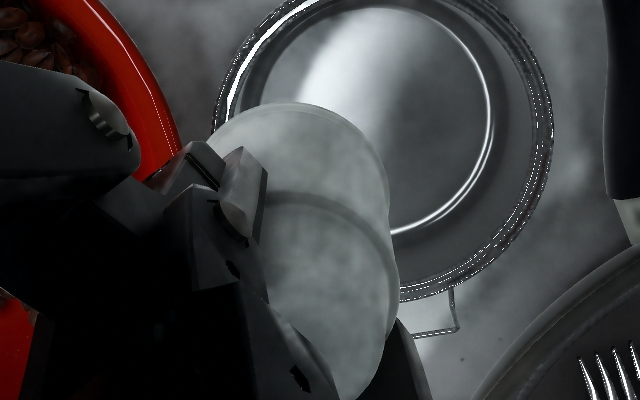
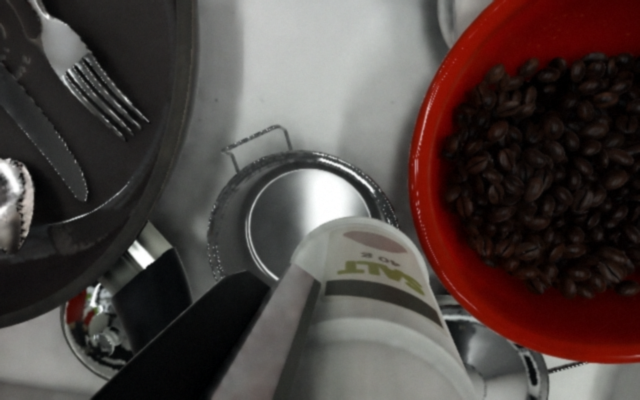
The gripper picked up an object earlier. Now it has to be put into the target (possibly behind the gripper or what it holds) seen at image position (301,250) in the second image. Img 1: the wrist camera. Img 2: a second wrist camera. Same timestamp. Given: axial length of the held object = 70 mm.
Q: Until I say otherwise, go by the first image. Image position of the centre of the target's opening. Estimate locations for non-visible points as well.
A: [383, 149]

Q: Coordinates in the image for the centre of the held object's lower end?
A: [288, 200]

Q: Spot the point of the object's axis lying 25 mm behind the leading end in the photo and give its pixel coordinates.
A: [288, 240]

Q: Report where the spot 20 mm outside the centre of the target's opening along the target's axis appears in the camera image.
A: [390, 167]

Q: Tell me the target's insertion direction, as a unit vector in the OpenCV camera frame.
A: [-0.02, -0.31, 0.95]

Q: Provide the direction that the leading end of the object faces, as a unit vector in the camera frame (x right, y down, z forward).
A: [-0.04, -0.32, 0.95]

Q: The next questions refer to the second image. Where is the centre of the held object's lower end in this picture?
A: [355, 283]

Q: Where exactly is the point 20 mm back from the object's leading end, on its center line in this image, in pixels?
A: [357, 317]

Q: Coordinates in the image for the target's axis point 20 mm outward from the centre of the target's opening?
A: [294, 266]

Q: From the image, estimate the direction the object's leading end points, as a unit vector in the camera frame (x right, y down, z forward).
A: [0.11, -0.17, 0.98]

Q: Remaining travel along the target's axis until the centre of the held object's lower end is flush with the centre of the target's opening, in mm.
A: 46.8 mm

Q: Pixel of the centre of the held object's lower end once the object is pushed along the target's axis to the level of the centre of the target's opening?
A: [352, 239]

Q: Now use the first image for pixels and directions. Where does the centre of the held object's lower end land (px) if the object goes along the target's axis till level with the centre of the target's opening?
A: [291, 150]

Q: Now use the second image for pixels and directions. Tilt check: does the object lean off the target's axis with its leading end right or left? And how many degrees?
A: right, 1 deg

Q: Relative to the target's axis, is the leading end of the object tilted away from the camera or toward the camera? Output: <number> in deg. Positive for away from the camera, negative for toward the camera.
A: 0

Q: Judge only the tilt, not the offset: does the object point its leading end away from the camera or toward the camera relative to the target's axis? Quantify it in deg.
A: 0 deg

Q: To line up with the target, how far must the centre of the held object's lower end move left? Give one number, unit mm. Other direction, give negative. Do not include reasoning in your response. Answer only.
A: 24.0

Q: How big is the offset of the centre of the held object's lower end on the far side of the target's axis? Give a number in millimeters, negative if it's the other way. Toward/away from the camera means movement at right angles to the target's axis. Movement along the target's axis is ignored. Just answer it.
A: -11.2
